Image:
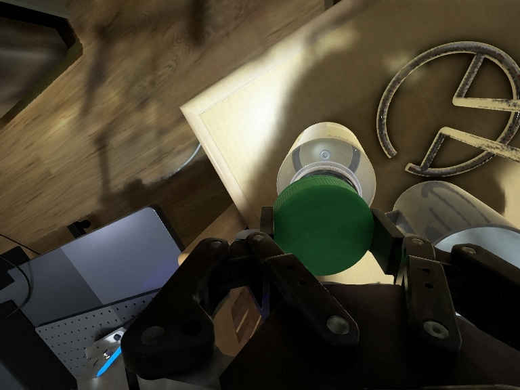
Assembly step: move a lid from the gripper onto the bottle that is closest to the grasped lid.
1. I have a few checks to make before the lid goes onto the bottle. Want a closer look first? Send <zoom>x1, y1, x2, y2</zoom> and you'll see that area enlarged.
<zoom>220, 130, 360, 270</zoom>
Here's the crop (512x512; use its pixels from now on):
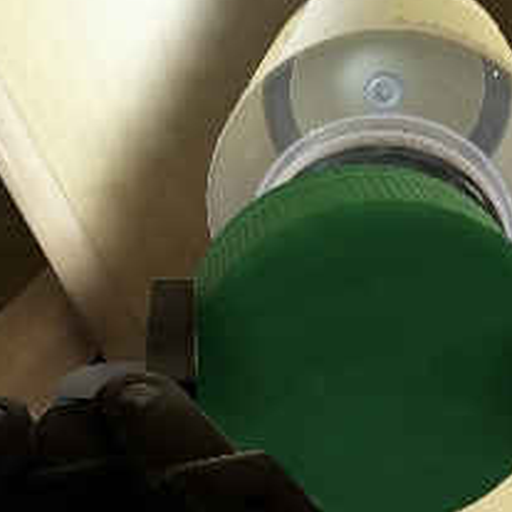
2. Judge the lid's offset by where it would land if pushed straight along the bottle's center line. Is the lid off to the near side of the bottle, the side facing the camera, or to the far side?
far
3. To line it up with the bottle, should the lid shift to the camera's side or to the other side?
the camera's side
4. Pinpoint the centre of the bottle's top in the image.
(378, 263)
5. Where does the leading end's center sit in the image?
(353, 327)
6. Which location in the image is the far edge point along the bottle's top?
(371, 374)
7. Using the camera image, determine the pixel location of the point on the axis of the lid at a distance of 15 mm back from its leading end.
(369, 368)
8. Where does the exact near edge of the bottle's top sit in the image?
(386, 142)
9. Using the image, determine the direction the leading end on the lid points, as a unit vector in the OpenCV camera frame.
[0.02, -0.35, 0.94]
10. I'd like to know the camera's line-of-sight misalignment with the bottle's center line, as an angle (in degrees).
22°
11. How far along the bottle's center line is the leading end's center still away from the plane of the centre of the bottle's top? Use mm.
25.6 mm
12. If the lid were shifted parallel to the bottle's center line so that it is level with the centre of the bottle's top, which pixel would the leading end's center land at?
(358, 270)
